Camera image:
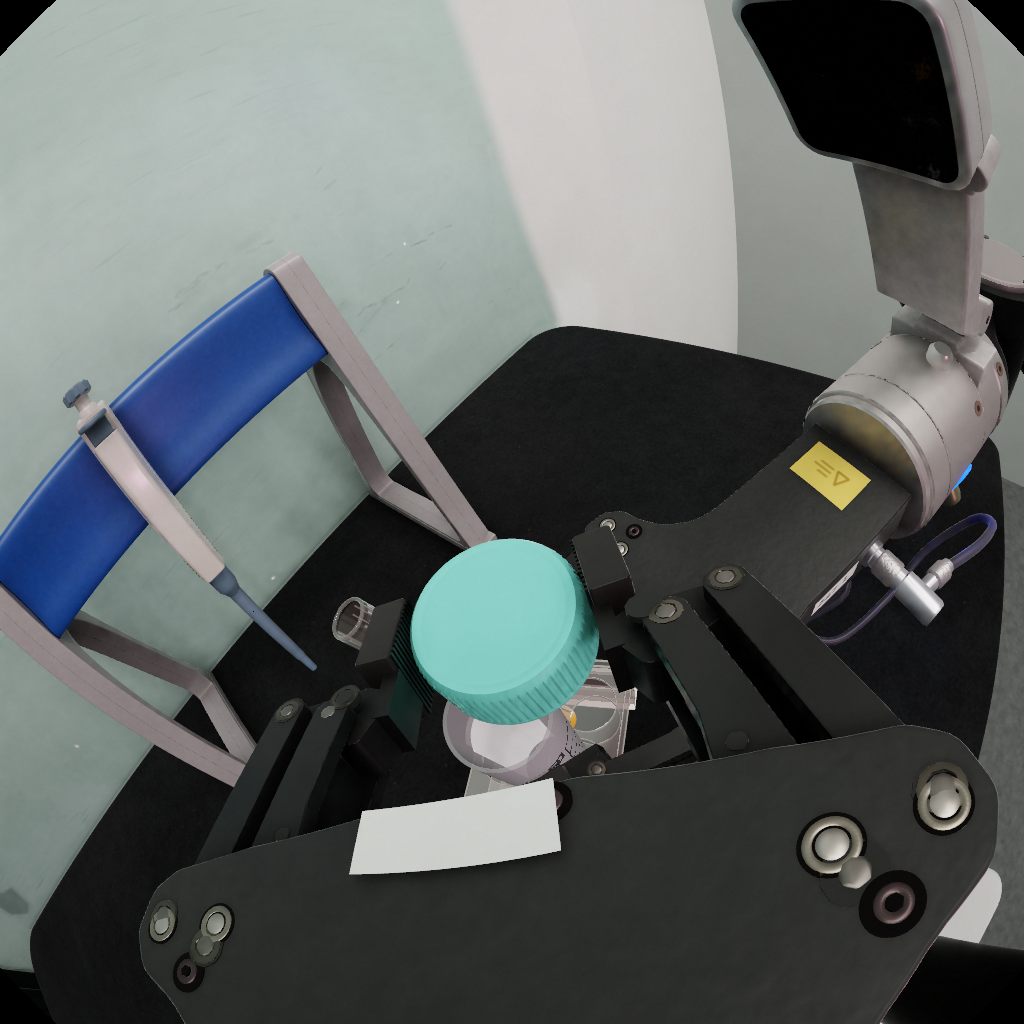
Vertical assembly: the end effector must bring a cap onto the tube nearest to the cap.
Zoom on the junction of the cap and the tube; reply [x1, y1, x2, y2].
[330, 470, 710, 850]
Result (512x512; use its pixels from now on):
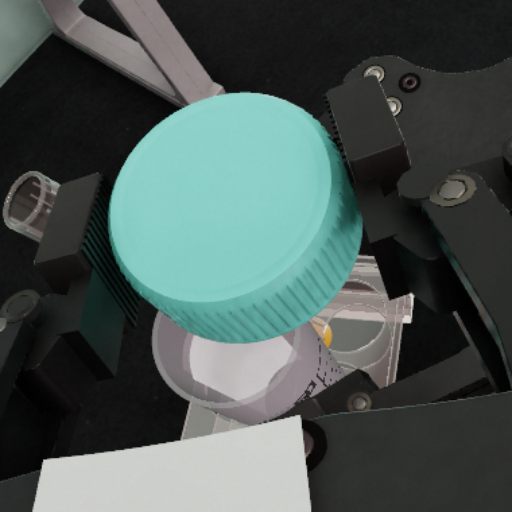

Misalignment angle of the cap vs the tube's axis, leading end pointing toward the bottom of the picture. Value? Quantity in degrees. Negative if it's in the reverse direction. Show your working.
Leading end at (247, 232)
10 mm back along its center line: (224, 202)
If it were straight, that would be at (228, 202)
The difference has a component of 0.3 px toward the top of the picture
At about 6.58 px/mm, that's 0.3 / 6.58 = 0.0 mm
Its back end leans asin(0.0 / 10) = 0° that way
Answer: 0

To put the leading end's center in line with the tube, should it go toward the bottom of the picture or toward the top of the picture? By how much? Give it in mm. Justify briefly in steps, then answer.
Leading end at (247, 232), tube at (223, 333)
Gap along the axis ≈ 24.9 mm
Pushed straight on, it lands at (283, 286)
Its miss has a component of 41.9 px toward the top of the picture
Scale that way ≈ 5.18 px/mm
Offset = 41.9 / 5.18 = 8.1 mm
Answer: 8.1 mm down

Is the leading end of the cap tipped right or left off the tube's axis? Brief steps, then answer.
Leading end at (247, 232)
10 mm back along its center line: (224, 202)
If it were straight, that would be at (228, 202)
The difference has a component of 3.6 px left
At about 7.19 px/mm, that's 3.6 / 7.19 = 0.5 mm
Its back end leans asin(0.5 / 10) = 3° that way, so its leading end points right
Answer: Right
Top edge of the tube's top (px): (224, 261)
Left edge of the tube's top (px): (150, 336)
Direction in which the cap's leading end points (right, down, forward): [0.31, 0.62, 0.72]
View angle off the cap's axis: 30°
